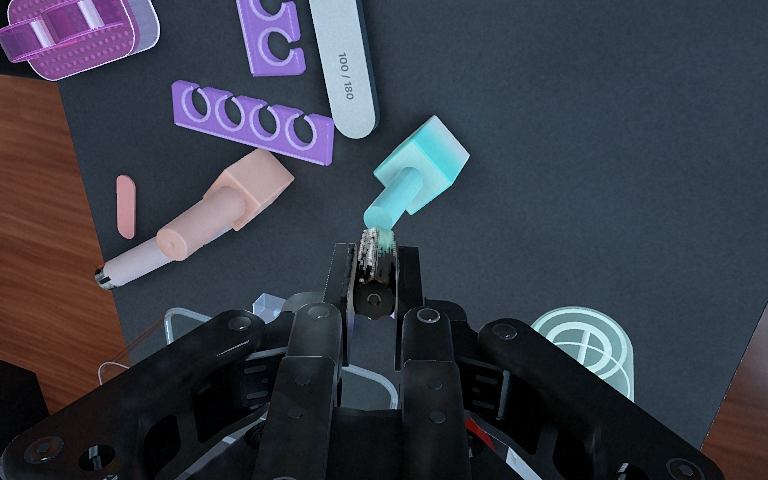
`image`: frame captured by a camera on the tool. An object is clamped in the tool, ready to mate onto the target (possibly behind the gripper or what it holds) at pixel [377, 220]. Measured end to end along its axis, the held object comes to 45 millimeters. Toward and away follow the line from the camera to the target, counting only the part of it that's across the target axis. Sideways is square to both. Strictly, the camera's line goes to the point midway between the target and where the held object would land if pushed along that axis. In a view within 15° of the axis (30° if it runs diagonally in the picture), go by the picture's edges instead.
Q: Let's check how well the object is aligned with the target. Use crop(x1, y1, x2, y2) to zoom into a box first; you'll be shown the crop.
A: crop(300, 190, 450, 340)
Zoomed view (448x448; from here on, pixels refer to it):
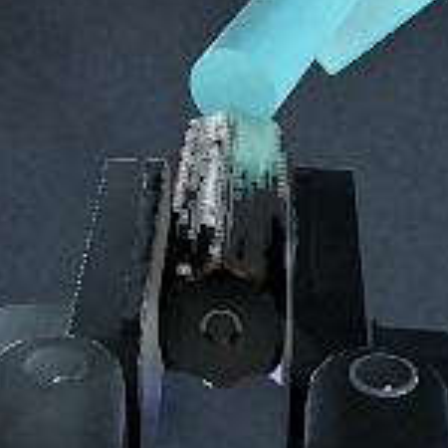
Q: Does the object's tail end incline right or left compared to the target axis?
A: Right
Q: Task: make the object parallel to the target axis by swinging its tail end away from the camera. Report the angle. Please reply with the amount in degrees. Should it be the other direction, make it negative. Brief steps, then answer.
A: Leading end at [232, 164]
30 mm back along its center line: [225, 266]
If it were straight, that would be at [136, 293]
The difference has a component of 63.6 px closer to the camera
At about 6.99 px/mm, that's 63.6 / 6.99 = 9.1 mm
Its tail end leans asin(9.1 / 30) = 18° that way, so its leading end points farther from the camera
=> 18
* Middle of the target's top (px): [232, 90]
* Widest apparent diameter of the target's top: 92 px
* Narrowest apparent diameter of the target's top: 76 px
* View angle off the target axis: 34 degrees
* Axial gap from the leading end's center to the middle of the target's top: 8.2 mm
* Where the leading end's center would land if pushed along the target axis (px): [254, 133]
